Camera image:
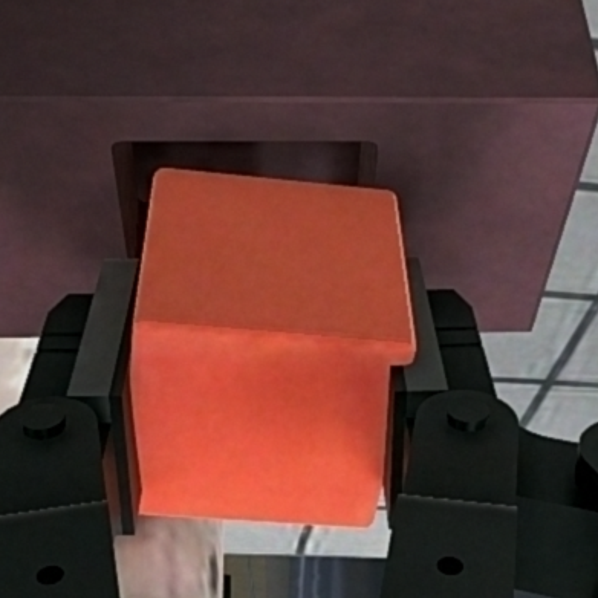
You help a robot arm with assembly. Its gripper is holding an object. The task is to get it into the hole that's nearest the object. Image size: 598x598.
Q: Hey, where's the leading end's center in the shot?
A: (264, 271)
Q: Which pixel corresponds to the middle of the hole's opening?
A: (247, 225)
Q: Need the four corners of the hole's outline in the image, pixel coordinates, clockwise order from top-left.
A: (109, 141), (379, 141), (362, 296), (133, 298)
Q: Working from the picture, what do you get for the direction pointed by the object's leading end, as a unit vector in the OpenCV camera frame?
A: [-0.05, -0.62, 0.78]
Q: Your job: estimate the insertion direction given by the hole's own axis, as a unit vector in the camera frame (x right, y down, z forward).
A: [-0.05, -0.81, 0.59]
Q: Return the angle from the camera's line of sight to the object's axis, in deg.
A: 38.0
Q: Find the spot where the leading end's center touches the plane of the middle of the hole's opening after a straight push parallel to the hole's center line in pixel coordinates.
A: (264, 222)
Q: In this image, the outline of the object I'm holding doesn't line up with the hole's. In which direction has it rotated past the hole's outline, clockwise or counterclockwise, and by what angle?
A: Clockwise, 6.2°.
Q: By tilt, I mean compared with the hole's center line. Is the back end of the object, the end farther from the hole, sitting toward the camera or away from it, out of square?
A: Toward the camera
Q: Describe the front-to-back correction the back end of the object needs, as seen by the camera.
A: Leaning away from the camera
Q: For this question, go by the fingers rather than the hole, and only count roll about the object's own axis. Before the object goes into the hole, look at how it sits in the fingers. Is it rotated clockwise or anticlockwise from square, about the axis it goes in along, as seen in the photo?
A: It's rotated clockwise from square.
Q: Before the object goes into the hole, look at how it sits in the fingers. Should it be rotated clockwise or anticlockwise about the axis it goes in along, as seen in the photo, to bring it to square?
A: It should be rotated anticlockwise.
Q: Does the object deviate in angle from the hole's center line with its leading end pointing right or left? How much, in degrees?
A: 1.0 deg right
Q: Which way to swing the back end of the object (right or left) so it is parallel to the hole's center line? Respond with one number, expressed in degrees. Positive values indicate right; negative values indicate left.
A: 1.0
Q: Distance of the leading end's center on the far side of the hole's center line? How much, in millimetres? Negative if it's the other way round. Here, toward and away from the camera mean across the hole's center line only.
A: -1
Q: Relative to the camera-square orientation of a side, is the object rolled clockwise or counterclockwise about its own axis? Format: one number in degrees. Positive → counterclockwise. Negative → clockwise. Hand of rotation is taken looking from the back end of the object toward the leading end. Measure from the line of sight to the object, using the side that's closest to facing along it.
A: -5.6
